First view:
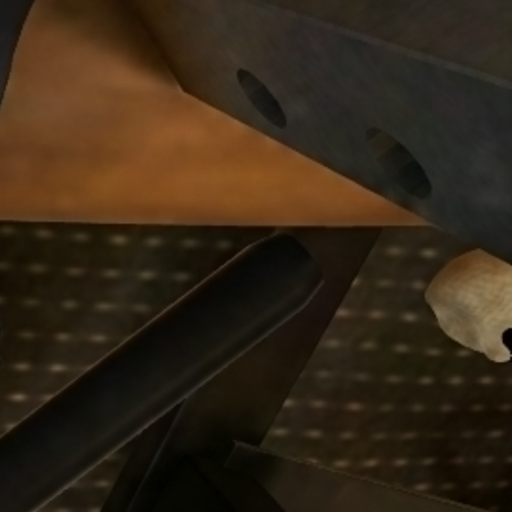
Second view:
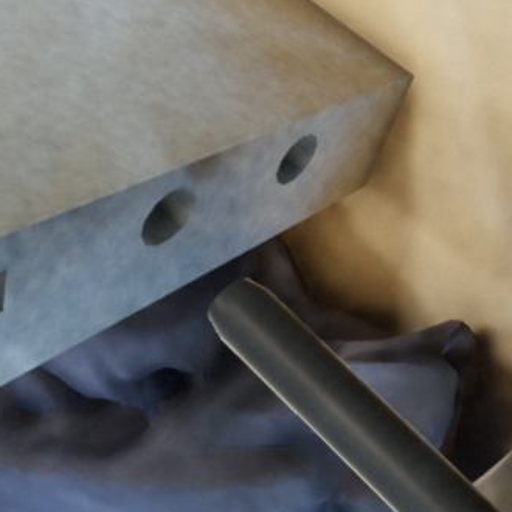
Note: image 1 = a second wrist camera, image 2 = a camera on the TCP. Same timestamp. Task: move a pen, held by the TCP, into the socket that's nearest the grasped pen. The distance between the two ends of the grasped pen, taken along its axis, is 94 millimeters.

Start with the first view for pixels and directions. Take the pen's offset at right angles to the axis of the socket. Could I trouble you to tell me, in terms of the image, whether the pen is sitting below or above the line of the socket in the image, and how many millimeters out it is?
Below, 2.0 mm
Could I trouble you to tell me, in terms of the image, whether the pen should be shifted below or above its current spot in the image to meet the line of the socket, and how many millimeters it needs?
Above, 2.0 mm
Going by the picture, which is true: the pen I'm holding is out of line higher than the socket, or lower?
lower
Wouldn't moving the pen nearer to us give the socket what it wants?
No
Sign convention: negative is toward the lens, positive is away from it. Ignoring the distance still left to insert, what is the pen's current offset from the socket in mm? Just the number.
-4.2
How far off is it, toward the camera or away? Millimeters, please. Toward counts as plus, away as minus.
+4.2 mm
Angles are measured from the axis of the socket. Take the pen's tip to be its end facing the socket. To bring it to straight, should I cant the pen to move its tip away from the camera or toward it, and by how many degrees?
Tip toward the camera, 3.7°
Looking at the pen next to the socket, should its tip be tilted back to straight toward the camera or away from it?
Its tip should be tilted back toward the camera.
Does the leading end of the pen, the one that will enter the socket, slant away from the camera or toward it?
away
